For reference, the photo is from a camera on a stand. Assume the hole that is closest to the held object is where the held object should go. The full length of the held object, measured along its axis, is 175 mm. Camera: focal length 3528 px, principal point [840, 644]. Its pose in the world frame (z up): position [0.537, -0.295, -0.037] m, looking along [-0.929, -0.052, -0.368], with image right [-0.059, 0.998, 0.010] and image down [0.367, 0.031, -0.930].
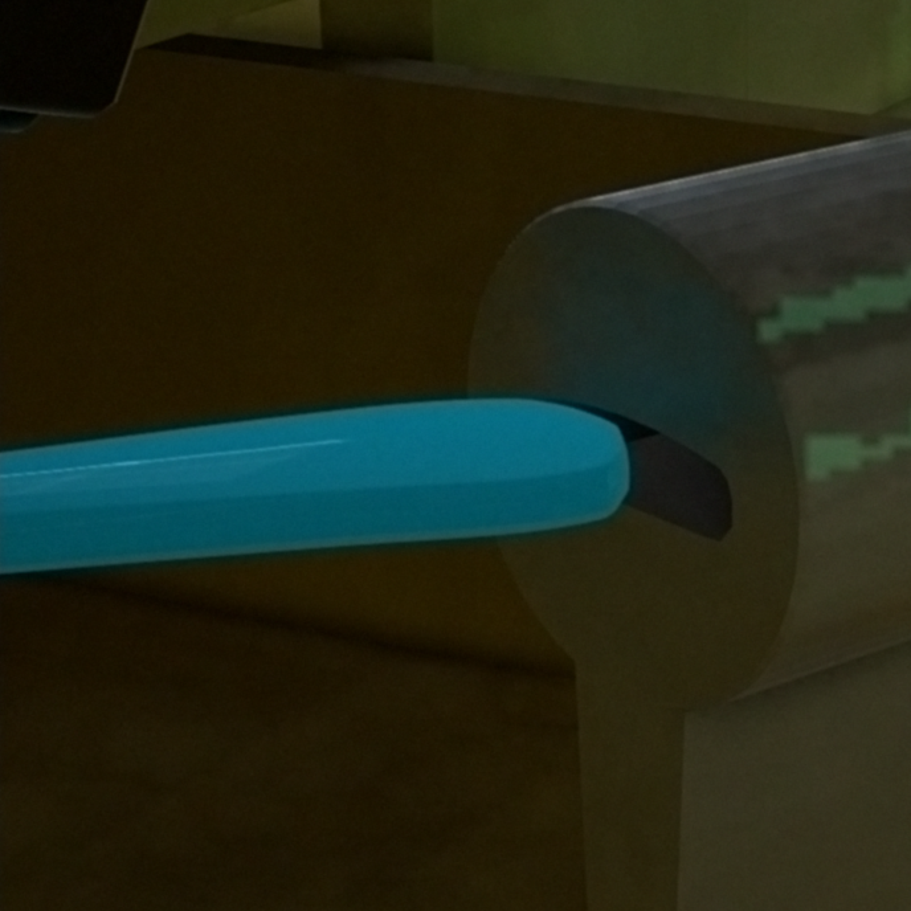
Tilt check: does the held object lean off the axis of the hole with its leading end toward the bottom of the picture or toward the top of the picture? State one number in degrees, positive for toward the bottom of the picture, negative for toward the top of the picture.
9
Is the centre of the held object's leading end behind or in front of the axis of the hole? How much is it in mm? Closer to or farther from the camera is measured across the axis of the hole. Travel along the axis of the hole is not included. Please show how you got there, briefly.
Leading end at [615, 447], hole at [625, 461]
Gap along the axis ≈ 1.7 mm
Pushed straight in, it lands at [629, 443]
Its miss has a component of 8.5 px toward the viewer
Scale that way ≈ 6.85 px/mm
Offset = 8.5 / 6.85 = 1.2 mm
Answer: 1.2 mm in front
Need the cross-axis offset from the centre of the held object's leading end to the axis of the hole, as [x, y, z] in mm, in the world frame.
[-0.4, -0.4, -1.8]
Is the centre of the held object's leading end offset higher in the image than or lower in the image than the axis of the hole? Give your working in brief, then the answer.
Leading end at [615, 447], hole at [625, 461]
Gap along the axis ≈ 1.7 mm
Pushed straight in, it lands at [629, 443]
Its miss has a component of 15.7 px toward the top of the picture
Scale that way ≈ 11.27 px/mm
Offset = 15.7 / 11.27 = 1.4 mm
Answer: higher
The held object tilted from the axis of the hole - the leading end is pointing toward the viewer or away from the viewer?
toward
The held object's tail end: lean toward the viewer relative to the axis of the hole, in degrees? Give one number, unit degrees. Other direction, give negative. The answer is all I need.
-15
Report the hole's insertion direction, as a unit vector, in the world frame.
[-0.73, 0.68, 0.00]
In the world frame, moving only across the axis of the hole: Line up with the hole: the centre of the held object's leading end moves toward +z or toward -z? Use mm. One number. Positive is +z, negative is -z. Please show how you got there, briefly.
Move toward the bottom of the picture ≈ 1.4 mm, along [0.27, 0.29, -0.92]
Move away from the viewer ≈ 1.2 mm, along [-0.63, -0.67, -0.40]
z: 1.4 × -0.92 + 1.2 × -0.4 = -1.8 mm
Answer: -1.8
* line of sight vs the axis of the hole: 53 deg
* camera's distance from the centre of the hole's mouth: 31.5 cm
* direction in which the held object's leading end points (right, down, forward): [0.90, -0.11, 0.42]
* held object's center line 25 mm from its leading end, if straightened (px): [386, 510]
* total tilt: 18 deg
